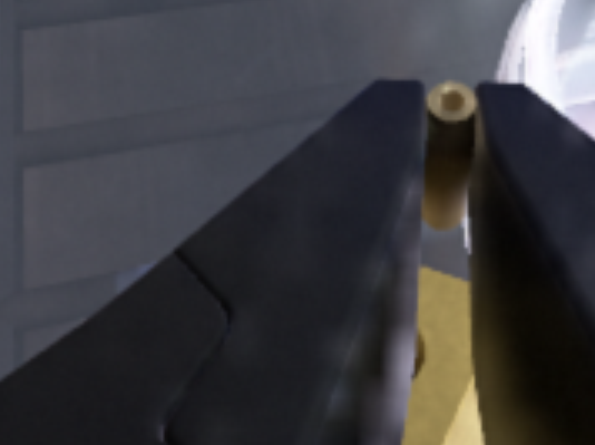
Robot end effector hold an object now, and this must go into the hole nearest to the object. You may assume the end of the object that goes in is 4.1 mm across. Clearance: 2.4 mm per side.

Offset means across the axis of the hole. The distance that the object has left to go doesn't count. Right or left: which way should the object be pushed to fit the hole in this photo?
It should be pushed to the left.
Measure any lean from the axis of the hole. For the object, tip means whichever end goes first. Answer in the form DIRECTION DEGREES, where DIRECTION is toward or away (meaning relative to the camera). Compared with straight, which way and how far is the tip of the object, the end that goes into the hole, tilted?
away 14
